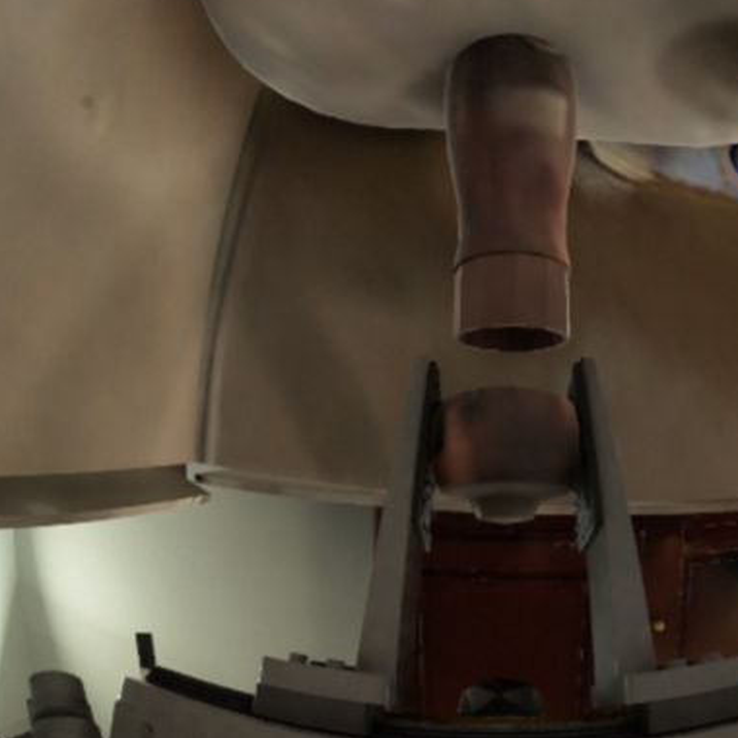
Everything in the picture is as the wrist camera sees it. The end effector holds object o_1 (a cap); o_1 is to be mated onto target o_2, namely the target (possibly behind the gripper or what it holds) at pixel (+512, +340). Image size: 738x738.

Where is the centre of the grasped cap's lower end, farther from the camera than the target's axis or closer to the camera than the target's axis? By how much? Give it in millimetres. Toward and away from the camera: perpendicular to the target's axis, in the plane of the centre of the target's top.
Unclear from this view: somewhere between 8.0 mm closer and 3.0 mm farther. A closer look or another angle would help.
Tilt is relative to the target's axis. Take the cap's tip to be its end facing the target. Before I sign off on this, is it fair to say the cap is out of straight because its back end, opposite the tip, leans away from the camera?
No
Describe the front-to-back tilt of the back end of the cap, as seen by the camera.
Leaning toward the camera
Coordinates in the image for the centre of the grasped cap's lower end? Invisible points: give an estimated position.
(505, 411)
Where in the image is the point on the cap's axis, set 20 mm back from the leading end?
(505, 481)
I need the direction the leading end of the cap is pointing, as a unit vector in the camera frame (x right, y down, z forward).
[0.02, -0.90, 0.43]
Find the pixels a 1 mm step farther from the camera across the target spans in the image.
0.8
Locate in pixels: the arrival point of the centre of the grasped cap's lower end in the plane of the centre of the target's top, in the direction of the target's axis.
(506, 338)
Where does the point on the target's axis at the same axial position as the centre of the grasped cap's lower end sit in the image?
(511, 412)
